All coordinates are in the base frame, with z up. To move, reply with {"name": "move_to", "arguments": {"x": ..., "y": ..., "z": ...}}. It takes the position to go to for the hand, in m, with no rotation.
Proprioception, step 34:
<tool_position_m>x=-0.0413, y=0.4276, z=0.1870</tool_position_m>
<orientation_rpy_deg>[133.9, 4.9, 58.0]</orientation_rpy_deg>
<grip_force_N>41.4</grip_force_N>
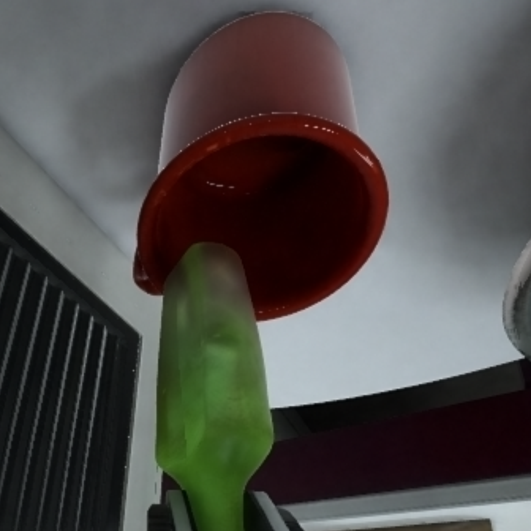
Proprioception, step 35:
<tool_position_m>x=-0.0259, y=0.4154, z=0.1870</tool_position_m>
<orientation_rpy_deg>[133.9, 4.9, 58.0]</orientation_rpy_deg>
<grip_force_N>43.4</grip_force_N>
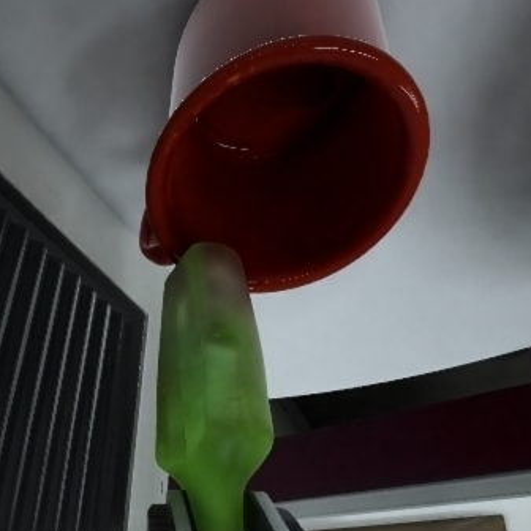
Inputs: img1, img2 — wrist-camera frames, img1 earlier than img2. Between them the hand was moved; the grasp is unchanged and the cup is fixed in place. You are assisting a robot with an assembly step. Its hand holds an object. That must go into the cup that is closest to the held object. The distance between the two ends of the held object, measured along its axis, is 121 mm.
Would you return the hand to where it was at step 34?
{"name": "move_to", "arguments": {"x": -0.0413, "y": 0.4276, "z": 0.1870}}
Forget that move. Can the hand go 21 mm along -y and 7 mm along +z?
{"name": "move_to", "arguments": {"x": -0.0259, "y": 0.3944, "z": 0.1940}}
